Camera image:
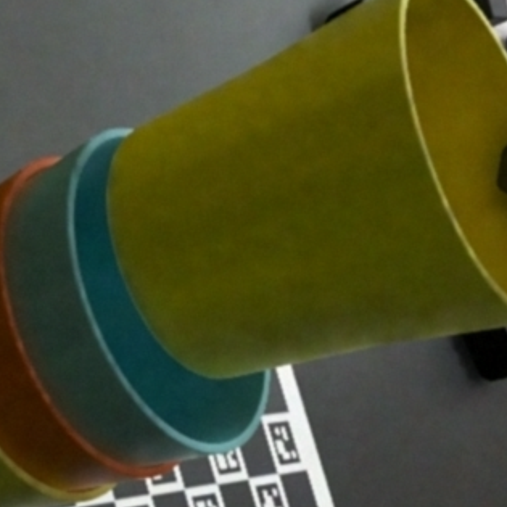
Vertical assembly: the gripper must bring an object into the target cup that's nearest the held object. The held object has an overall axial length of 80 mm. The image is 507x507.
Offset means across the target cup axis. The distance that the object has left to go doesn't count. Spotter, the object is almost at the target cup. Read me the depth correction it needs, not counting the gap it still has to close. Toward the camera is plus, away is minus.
-2.0 mm
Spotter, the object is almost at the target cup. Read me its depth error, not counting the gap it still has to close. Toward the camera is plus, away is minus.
+2.0 mm
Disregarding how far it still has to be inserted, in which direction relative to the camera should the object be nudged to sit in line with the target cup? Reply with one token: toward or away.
away
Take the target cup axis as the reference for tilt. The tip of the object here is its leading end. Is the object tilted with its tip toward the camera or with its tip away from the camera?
It's tilted 3° with its tip toward the camera.
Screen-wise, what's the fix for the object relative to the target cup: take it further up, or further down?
Take it further down on the screen.
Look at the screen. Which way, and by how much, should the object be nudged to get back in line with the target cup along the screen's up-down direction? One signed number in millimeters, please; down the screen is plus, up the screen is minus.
+6.8 mm
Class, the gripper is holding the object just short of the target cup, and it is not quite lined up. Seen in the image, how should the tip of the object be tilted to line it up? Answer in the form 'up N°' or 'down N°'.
down 2°
